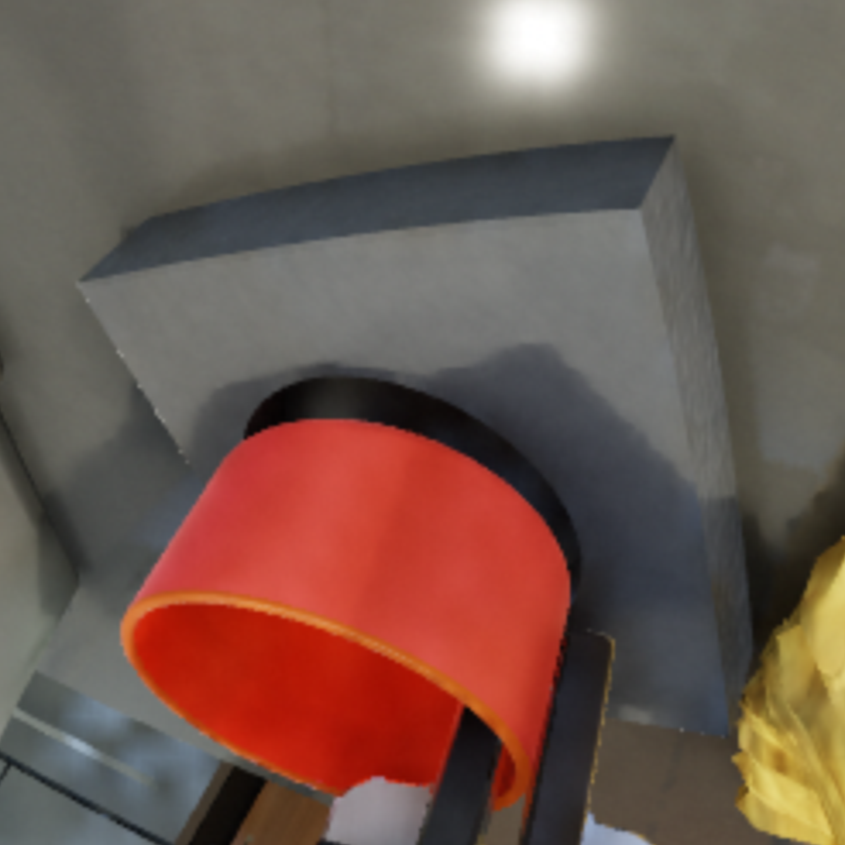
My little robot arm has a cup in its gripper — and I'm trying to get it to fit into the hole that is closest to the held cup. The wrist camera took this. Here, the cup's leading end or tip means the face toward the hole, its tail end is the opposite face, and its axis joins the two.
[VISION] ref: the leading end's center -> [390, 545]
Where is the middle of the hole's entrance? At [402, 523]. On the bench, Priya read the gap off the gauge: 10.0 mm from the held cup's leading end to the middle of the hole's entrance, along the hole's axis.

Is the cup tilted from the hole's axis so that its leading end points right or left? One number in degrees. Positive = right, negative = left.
-6
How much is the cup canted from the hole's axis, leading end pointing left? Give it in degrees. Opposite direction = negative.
6
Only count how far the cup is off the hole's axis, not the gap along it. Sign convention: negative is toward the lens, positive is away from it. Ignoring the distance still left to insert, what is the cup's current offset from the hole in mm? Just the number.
-7.7
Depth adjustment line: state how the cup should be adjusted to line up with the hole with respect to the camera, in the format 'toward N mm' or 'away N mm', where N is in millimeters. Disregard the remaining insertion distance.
away 7.7 mm
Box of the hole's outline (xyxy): [242, 376, 581, 639]
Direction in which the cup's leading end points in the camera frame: [0.31, -0.79, 0.52]
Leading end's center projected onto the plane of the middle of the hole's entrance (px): [416, 501]
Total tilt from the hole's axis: 6°
